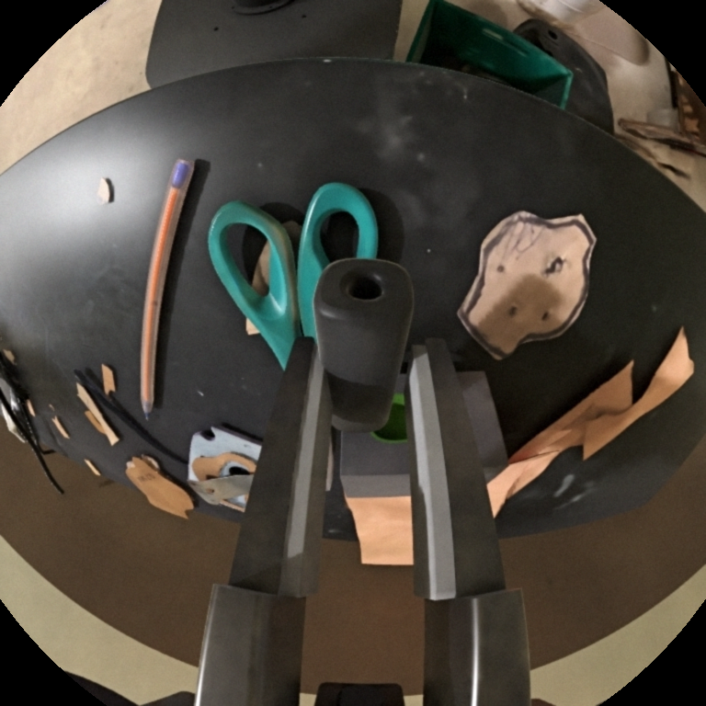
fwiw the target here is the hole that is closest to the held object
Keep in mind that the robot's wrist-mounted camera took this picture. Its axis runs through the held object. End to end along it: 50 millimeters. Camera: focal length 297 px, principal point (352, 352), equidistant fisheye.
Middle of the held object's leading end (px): (358, 407)
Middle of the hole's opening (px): (398, 417)
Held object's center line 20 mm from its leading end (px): (361, 373)
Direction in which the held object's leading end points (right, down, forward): [-0.02, 0.57, 0.82]
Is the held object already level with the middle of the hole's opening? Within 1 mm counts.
No
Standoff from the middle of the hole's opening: 16.9 mm
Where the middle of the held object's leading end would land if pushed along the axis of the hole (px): (360, 431)
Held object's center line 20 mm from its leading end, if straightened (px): (356, 366)
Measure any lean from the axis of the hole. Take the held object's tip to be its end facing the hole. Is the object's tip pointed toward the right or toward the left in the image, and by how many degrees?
Toward the left, 4°
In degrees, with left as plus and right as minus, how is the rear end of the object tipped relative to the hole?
-4°
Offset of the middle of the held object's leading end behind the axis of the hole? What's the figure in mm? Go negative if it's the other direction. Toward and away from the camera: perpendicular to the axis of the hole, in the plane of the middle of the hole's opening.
-6.6
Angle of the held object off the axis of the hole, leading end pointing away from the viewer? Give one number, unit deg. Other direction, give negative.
5
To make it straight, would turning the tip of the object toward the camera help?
Yes
